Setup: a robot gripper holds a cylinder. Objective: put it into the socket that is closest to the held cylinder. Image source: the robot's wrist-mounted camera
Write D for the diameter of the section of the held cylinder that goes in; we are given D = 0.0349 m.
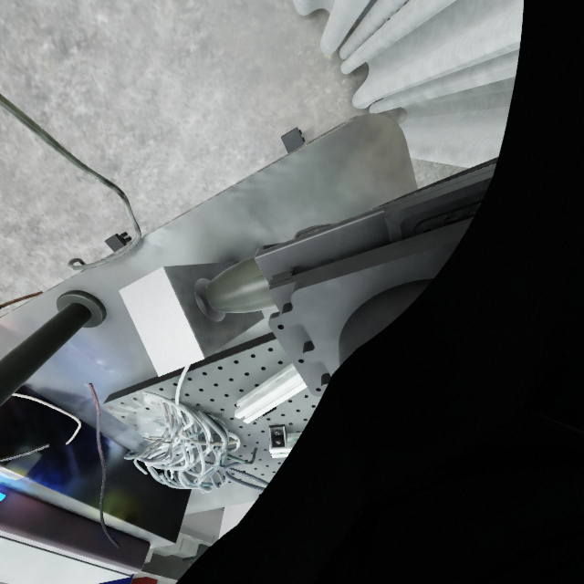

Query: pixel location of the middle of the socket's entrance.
(211, 299)
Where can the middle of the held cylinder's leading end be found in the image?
(215, 296)
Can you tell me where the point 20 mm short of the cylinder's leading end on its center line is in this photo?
(237, 290)
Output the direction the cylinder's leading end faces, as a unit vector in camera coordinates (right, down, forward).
[-0.91, 0.26, 0.33]
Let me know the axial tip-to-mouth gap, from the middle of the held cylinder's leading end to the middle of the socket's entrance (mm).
4.8
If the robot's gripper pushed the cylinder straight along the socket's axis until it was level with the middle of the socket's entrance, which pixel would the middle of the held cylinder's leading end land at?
(210, 299)
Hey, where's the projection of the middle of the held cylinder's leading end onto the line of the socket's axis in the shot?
(216, 297)
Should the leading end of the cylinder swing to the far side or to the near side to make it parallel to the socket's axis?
Near side
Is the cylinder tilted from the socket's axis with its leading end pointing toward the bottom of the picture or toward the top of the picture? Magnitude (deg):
6 degrees up
